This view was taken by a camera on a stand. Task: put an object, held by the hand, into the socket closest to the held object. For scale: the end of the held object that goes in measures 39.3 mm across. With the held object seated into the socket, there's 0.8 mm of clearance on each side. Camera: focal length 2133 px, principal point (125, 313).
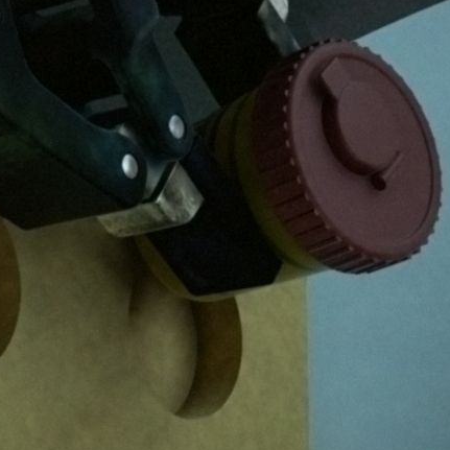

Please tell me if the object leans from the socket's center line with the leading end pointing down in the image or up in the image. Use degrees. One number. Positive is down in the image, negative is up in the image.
8
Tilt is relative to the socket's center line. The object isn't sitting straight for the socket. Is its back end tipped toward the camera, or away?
Toward
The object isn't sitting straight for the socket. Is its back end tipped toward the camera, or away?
Toward
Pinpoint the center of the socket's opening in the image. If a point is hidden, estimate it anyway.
(187, 329)
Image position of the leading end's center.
(187, 222)
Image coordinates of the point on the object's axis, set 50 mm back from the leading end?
(352, 155)
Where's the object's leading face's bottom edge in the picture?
(209, 302)
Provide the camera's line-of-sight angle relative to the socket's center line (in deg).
52°
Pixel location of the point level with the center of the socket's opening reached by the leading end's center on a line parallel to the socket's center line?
(171, 224)
